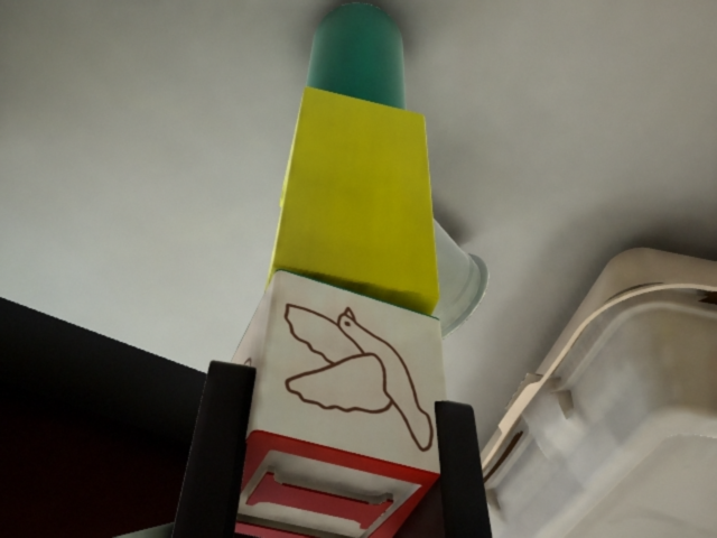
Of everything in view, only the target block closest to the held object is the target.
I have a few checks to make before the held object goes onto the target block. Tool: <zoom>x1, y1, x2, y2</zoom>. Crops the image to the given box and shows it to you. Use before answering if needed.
<zoom>160, 170, 510, 520</zoom>
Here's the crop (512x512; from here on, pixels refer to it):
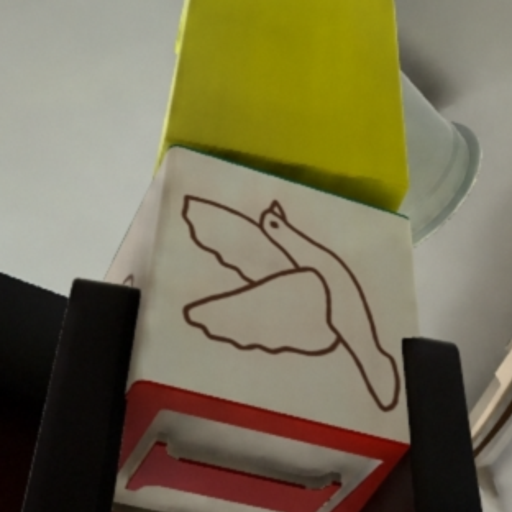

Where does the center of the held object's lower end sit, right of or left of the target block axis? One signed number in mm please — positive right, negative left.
-1.7

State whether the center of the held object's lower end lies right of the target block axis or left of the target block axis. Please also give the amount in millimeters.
left, 1.7 mm

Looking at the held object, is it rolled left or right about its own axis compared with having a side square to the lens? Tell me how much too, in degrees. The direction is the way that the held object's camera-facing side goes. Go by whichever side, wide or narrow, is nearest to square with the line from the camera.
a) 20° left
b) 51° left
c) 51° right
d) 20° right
d

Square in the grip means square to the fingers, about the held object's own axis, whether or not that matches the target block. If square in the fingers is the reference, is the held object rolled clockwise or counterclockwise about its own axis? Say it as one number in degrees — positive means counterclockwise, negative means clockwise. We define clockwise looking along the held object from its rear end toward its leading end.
-7

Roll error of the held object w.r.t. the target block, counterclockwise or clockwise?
clockwise

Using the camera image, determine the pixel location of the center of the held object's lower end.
(247, 256)

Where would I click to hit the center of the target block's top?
(262, 243)

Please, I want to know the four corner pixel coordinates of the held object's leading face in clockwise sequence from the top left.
(171, 141), (413, 217), (307, 348), (96, 292)

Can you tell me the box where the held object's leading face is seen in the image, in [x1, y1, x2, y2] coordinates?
[96, 141, 413, 348]

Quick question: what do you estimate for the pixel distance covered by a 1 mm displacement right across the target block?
8.0

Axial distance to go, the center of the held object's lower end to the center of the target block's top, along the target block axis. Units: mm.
2.5 mm

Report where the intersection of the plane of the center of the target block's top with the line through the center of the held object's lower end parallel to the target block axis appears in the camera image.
(248, 241)

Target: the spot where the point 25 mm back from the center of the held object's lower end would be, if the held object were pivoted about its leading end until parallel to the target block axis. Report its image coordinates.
(234, 443)

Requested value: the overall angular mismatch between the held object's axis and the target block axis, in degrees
0°
